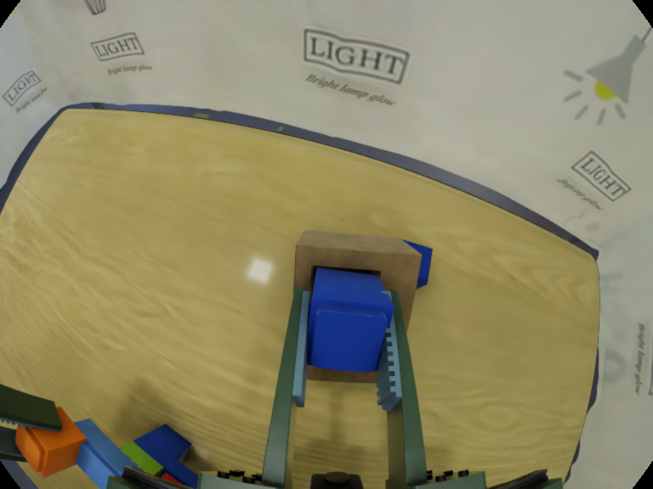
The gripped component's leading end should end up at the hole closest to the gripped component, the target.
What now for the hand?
Twist the gripped component 3° anticlockwise, as seen from its rear end. Then push it straight in.
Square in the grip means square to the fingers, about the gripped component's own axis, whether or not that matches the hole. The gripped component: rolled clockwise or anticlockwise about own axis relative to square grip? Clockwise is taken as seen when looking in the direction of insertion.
clockwise
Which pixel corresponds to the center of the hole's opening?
(343, 300)
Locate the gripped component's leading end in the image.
(343, 299)
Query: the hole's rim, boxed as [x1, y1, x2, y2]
[307, 265, 381, 331]
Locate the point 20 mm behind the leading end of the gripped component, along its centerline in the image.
(345, 317)
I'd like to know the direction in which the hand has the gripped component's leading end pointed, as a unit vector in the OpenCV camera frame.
[0.01, -0.20, 0.98]
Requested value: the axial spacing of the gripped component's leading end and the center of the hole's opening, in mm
0.7
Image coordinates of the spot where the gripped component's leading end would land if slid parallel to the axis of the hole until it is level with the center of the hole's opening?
(343, 299)
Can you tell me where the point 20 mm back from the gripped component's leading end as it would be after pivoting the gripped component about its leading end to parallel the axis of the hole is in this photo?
(344, 317)
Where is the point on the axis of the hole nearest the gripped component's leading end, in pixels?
(343, 300)
